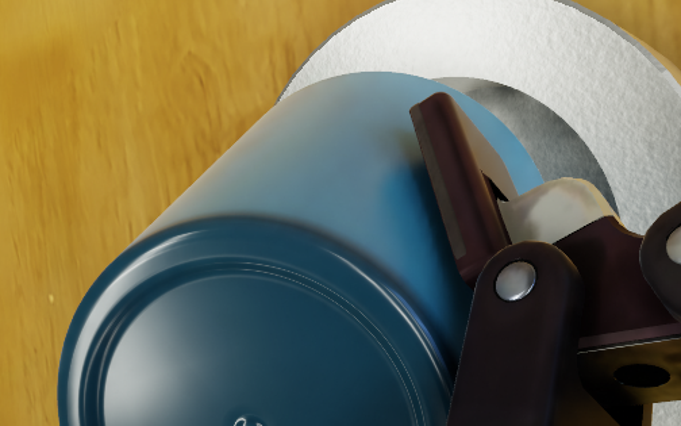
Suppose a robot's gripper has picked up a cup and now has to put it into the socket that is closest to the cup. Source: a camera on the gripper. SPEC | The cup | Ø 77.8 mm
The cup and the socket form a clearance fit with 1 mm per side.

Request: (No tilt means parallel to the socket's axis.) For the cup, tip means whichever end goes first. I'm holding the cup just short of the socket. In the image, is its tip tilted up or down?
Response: Up

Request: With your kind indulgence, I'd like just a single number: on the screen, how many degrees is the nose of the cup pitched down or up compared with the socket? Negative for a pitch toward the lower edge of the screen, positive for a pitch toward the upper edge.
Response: +14°

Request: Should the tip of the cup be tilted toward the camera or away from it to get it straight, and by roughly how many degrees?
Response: Toward the camera, 15°

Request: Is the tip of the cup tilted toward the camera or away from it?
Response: away

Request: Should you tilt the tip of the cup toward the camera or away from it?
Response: toward

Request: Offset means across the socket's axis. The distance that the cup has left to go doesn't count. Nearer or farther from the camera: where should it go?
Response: nearer

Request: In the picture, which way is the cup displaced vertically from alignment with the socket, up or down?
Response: Up
